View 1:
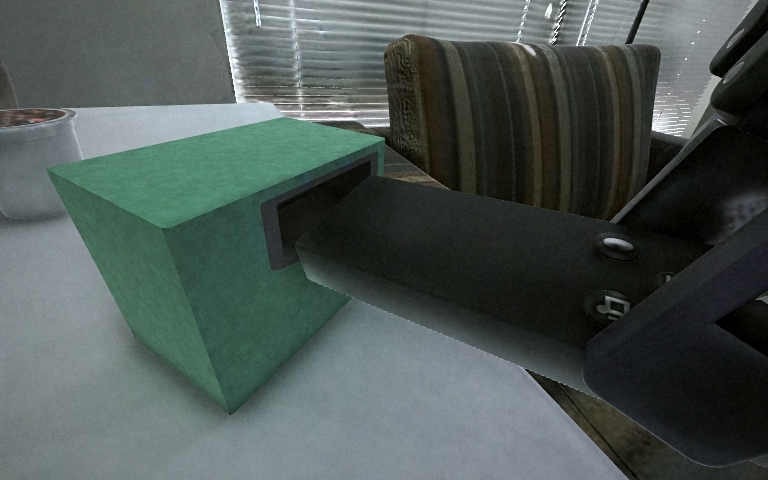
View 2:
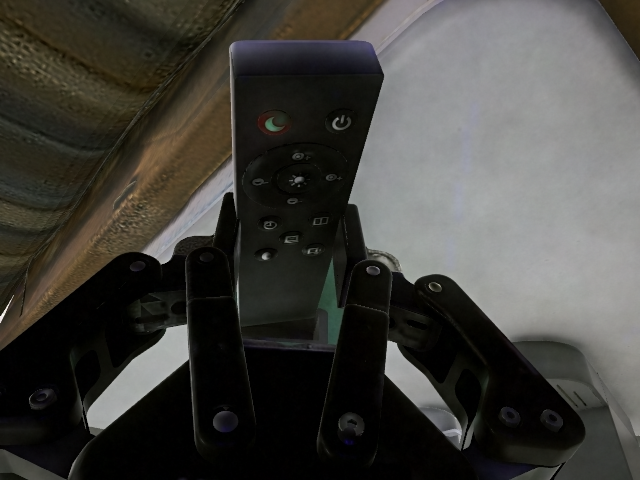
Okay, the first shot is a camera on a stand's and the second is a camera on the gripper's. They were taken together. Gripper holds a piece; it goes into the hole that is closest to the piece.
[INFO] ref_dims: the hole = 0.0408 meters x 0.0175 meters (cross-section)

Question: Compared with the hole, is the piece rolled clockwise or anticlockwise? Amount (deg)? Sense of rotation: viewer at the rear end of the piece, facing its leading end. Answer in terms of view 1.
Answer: Anticlockwise, 11°

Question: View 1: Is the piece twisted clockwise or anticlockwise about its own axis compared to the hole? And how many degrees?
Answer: Anticlockwise, 11°

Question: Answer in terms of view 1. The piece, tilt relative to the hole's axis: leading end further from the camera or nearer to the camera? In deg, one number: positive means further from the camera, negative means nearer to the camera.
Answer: 1

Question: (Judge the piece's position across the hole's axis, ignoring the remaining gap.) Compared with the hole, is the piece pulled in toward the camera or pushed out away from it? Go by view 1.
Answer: Pushed out

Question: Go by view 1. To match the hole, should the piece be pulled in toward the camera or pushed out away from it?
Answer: Pulled in

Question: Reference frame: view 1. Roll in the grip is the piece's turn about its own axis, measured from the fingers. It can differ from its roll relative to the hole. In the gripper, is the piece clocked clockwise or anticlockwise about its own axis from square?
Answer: Anticlockwise

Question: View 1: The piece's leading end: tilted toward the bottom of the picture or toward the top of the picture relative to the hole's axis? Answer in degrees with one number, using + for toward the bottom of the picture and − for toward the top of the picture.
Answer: 3

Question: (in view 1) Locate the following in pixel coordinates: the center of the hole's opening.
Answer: [332, 206]

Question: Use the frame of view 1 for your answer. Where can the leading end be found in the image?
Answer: [340, 224]

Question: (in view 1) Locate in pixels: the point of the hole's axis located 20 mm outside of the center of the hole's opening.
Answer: [391, 226]

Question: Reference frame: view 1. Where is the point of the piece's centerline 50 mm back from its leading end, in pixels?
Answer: [505, 274]

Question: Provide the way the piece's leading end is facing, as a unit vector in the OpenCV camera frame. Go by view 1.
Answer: [-0.86, -0.26, 0.43]

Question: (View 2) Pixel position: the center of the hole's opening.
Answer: [279, 322]

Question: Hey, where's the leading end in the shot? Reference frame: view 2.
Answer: [276, 309]

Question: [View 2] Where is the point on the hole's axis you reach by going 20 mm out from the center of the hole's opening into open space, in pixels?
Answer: [282, 303]

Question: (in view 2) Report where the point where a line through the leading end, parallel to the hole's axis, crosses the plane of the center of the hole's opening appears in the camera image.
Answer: [275, 310]

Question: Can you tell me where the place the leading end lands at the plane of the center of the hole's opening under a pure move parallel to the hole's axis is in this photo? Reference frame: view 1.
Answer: [337, 223]

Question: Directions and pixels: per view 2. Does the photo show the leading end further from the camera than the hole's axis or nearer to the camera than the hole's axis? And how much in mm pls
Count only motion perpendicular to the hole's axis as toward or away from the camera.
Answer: Further, 6.6 mm

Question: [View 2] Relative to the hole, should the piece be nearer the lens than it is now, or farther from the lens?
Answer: Nearer

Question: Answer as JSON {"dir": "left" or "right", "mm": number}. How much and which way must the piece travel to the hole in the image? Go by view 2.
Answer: {"dir": "right", "mm": 2.7}

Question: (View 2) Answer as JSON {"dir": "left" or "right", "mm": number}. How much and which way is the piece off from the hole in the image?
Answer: {"dir": "left", "mm": 2.7}
